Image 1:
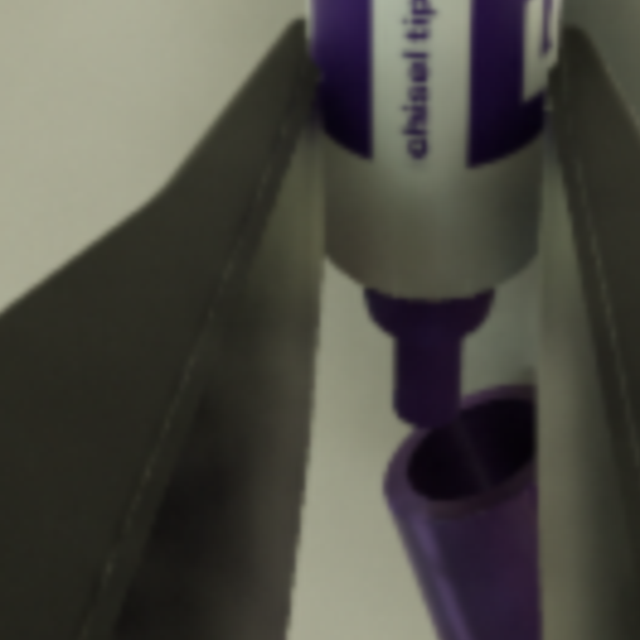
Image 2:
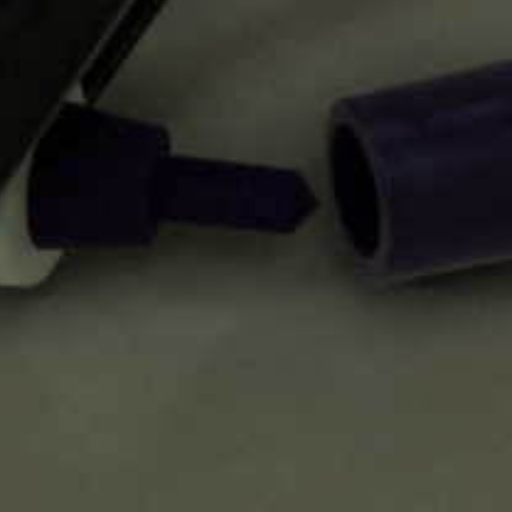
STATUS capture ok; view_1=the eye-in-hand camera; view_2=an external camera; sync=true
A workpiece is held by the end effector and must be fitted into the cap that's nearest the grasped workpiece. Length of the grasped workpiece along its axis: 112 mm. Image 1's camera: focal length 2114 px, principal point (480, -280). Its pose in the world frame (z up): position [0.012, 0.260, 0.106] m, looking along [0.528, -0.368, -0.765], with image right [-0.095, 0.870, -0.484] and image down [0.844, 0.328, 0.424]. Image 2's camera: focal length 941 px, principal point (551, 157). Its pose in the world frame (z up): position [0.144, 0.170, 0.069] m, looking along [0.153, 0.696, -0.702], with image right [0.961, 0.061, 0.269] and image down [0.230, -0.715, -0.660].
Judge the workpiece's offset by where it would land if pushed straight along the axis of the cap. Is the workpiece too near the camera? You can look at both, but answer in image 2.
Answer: Yes
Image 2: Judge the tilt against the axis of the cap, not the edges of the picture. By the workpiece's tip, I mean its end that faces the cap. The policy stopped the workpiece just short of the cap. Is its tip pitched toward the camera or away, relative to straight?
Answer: Its tip is pitched toward the camera.
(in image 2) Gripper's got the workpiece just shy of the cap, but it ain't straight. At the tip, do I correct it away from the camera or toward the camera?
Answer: Away
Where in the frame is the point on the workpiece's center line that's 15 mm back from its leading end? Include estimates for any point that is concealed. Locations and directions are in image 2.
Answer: (112, 181)
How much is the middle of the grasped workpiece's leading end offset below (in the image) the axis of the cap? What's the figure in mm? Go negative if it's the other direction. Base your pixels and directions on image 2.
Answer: 1
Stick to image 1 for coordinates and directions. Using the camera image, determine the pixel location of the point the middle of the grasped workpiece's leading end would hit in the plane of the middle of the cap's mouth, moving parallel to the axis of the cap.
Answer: (444, 462)
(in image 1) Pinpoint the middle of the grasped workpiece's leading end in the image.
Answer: (427, 423)
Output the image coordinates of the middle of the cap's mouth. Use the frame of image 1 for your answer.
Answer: (476, 447)
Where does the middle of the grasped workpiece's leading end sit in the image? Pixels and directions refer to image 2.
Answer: (320, 205)
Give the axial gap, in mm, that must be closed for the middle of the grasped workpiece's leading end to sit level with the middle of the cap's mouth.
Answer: 4 mm
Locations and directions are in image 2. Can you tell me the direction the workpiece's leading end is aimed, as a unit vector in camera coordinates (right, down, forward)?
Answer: [0.97, 0.13, 0.19]
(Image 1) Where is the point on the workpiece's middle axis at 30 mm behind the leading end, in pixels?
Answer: (432, 95)
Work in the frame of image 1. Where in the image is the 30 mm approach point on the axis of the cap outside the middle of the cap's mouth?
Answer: (319, 106)
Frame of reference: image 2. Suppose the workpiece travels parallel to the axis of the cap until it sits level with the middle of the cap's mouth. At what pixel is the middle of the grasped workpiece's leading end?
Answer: (364, 195)
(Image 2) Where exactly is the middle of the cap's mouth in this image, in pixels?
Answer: (354, 191)
